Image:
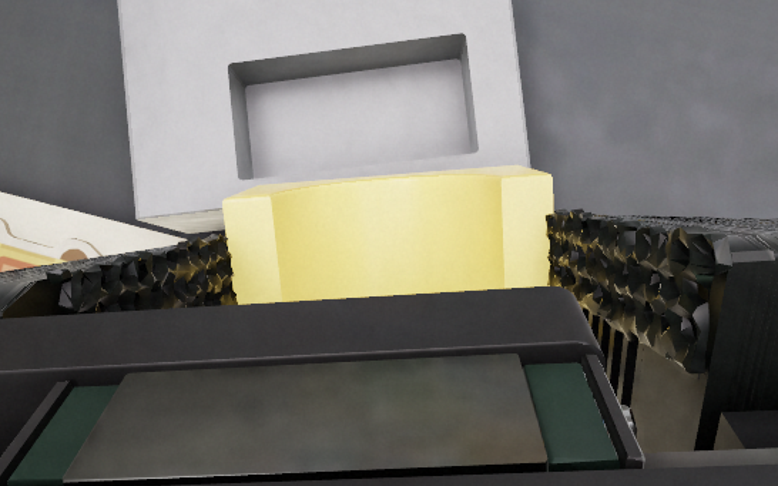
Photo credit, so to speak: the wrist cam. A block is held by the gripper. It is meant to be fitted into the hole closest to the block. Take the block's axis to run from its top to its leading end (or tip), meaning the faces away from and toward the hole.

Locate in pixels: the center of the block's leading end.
x=391, y=239
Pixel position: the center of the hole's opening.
x=351, y=107
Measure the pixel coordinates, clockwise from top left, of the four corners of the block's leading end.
x=255, y=185, x=520, y=164, x=524, y=292, x=270, y=309
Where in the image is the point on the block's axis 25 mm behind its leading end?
x=390, y=262
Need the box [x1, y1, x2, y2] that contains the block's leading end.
[255, 164, 524, 309]
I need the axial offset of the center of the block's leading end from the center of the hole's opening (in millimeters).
10.2 mm
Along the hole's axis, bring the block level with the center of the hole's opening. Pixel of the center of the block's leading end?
x=392, y=243
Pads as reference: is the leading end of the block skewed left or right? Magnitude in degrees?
left, 2°
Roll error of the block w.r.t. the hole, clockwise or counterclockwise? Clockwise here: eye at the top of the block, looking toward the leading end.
clockwise
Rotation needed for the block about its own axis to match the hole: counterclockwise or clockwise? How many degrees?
counterclockwise, 2°
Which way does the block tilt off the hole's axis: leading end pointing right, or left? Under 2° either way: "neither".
neither
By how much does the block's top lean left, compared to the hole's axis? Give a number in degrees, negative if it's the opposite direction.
-1
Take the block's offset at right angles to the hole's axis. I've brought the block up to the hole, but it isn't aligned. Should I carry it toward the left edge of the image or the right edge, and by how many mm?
The left edge, 10.0 mm
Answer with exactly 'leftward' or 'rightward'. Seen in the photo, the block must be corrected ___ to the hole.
leftward
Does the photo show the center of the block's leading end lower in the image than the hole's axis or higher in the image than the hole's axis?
lower
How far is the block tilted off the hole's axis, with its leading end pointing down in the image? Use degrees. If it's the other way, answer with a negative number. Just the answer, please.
-15
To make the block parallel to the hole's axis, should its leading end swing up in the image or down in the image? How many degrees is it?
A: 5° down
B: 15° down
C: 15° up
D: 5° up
B
